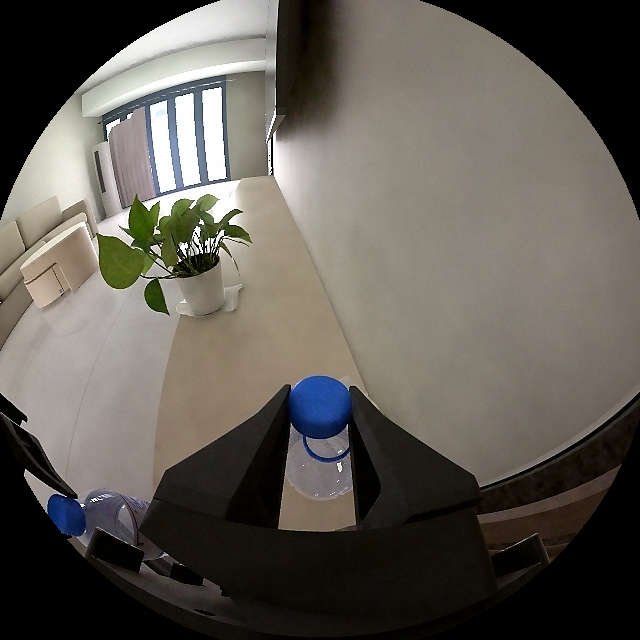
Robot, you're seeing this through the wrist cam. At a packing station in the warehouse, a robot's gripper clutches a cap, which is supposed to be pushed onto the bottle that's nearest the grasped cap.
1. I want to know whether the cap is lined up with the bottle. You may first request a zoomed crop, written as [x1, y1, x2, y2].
[270, 360, 390, 480]
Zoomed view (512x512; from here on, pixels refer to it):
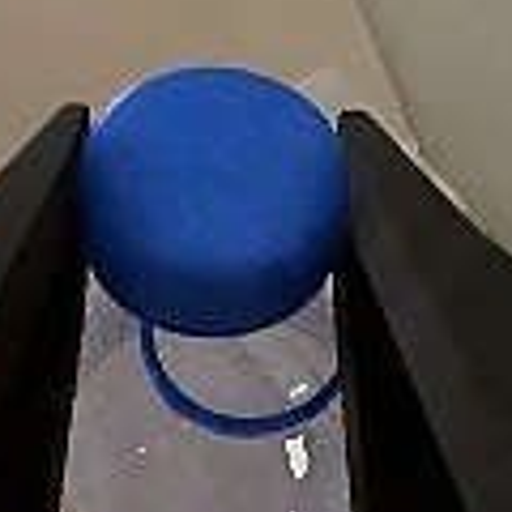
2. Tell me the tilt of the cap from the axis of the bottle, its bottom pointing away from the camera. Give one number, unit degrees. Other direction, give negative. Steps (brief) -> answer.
Bottom at (211, 226)
10 mm back along its center line: (213, 176)
If it were straight, that would be at (213, 188)
The difference has a component of 12.6 px away from the camera
At about 8.28 px/mm, that's 12.6 / 8.28 = 1.5 mm
Its top leans asin(1.5 / 10) = 9° that way, so its bottom points towards the camera
Final answer: -9
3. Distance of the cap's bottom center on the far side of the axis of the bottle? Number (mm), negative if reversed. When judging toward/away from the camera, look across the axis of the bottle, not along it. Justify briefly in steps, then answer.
Bottom at (211, 226), bottle at (255, 303)
Gap along the axis ≈ 15.1 mm
Pushed straight on, it lands at (207, 273)
Its miss has a component of 24.1 px away from the camera
Scale that way ≈ 7.18 px/mm
Offset = 24.1 / 7.18 = 3.4 mm
Final answer: 3.4
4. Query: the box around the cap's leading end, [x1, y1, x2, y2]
[81, 127, 340, 339]
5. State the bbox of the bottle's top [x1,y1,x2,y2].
[153, 214, 355, 397]
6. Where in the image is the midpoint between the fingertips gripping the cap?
(213, 147)
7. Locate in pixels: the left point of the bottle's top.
(153, 289)
